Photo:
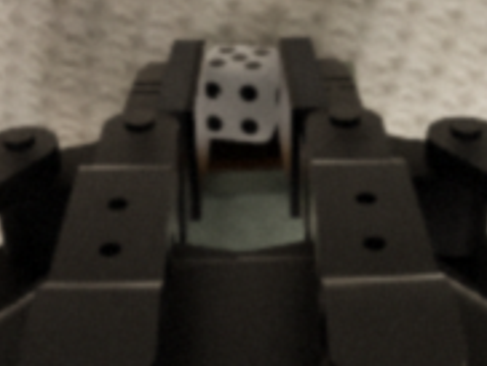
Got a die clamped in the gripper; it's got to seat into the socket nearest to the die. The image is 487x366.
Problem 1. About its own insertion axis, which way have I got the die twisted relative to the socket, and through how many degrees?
Clockwise, through 10 degrees.

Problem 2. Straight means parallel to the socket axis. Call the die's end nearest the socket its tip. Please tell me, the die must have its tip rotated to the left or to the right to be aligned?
To the right.

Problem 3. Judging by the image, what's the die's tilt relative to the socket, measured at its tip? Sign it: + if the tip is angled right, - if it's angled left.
-4°

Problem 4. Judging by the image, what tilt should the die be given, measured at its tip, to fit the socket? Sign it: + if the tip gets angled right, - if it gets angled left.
4°

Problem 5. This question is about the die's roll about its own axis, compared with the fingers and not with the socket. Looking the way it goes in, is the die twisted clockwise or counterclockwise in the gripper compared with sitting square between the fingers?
It's twisted clockwise in the gripper.

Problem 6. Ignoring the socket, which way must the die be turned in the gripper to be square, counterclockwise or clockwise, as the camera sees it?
It must be turned counterclockwise in the gripper.
